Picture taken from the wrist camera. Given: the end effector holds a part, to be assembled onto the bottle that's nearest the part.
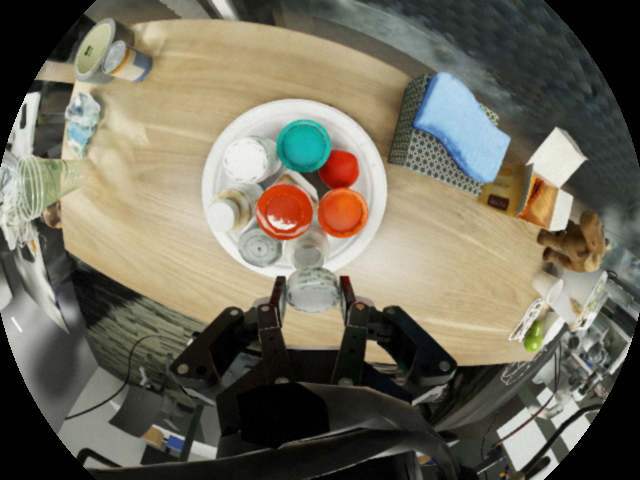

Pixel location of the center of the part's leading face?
(312, 281)
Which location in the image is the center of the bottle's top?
(307, 260)
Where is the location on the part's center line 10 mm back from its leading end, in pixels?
(312, 292)
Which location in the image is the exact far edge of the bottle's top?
(307, 274)
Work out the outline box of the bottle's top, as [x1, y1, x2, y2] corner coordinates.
[290, 244, 324, 274]
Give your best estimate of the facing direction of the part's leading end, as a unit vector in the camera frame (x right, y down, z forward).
[-0.04, -0.65, 0.76]
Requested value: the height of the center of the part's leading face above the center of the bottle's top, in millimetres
38 mm
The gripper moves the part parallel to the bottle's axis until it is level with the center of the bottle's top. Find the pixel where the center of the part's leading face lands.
(311, 259)
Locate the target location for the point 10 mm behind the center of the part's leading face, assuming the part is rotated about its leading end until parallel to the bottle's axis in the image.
(312, 288)
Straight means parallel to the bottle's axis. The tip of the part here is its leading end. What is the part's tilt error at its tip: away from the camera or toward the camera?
The tip is off by 19° toward the camera.
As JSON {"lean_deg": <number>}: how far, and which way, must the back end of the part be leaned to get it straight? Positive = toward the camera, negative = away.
{"lean_deg": 19}
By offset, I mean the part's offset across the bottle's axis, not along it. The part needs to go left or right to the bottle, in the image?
Left
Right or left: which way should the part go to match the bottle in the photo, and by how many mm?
Left, 4 mm
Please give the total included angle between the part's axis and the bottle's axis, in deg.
19 deg
